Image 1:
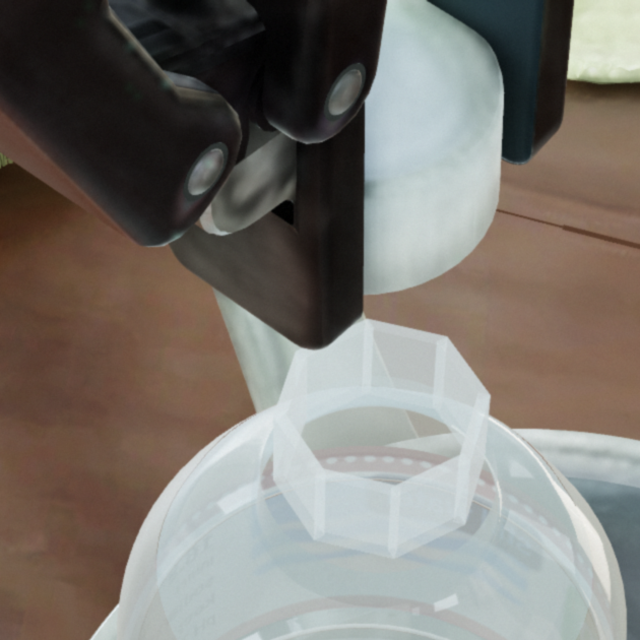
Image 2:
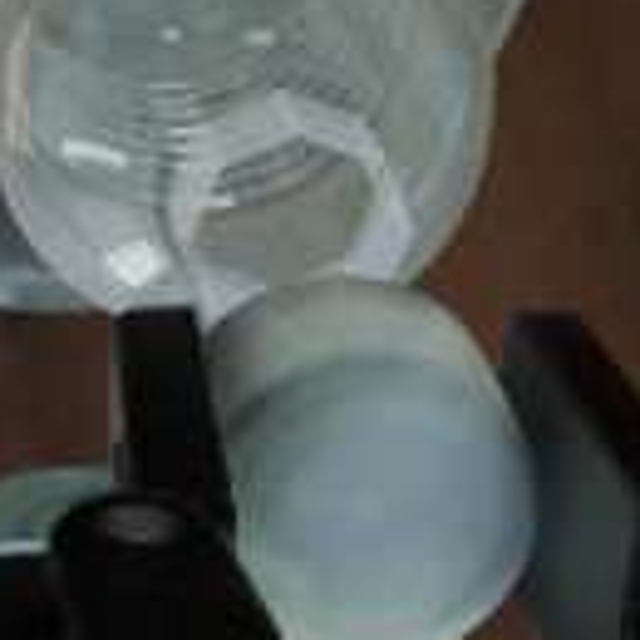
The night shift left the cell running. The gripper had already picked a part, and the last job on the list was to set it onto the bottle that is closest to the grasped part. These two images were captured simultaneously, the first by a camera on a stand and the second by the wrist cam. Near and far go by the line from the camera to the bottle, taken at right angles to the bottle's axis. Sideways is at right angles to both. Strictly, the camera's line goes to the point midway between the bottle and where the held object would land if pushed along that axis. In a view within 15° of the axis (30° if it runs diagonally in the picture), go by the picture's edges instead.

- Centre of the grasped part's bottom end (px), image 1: x=357, y=184
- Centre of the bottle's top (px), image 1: x=381, y=405
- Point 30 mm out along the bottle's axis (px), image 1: x=389, y=241
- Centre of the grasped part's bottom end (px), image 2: x=329, y=429
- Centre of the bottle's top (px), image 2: x=295, y=236
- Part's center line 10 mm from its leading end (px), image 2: x=349, y=482
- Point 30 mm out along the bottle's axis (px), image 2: x=344, y=354
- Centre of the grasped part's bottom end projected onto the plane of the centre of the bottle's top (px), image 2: x=277, y=287
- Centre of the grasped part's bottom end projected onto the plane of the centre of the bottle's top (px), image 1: x=351, y=370
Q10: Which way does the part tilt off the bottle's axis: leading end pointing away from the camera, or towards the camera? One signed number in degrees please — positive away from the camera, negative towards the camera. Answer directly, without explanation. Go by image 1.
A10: 0
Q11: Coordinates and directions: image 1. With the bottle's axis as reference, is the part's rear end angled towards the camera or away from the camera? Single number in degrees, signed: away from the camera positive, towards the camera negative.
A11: 0
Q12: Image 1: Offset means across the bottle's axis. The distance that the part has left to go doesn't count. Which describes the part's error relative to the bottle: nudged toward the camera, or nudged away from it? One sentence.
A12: It's nudged away from the camera.
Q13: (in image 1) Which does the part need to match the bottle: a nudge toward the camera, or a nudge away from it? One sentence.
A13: It needs a nudge toward the camera.
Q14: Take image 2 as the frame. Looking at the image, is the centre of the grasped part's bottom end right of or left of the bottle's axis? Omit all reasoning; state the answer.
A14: Left
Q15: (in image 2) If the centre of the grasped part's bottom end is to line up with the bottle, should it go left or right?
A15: Right
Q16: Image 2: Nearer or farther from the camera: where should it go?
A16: nearer
